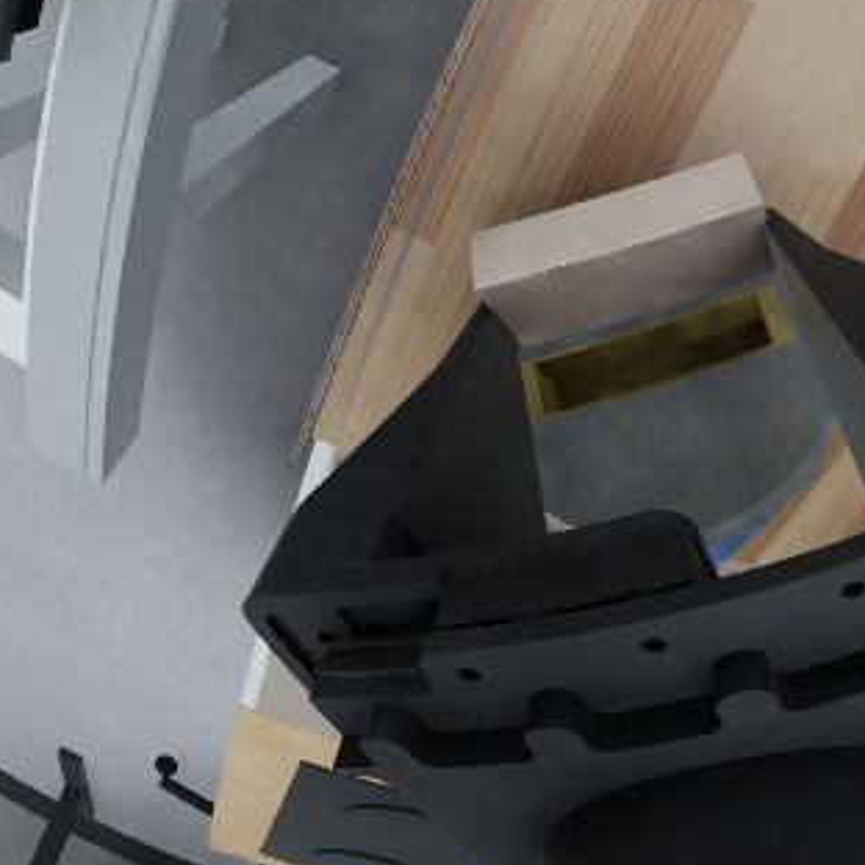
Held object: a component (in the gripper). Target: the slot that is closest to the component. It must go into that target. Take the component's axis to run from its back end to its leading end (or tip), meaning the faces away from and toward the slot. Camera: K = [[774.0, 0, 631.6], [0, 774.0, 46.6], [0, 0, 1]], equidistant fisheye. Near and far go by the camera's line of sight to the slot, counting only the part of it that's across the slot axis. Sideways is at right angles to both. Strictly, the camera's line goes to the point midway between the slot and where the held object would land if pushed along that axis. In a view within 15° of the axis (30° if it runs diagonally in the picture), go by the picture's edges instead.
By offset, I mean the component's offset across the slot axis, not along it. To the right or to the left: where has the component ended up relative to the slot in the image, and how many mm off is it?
To the right, 6.0 mm
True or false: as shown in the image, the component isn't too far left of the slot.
True
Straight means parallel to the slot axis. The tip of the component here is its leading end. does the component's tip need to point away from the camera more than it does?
yes
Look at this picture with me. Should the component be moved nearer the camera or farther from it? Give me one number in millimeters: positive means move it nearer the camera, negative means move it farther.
+4.2 mm
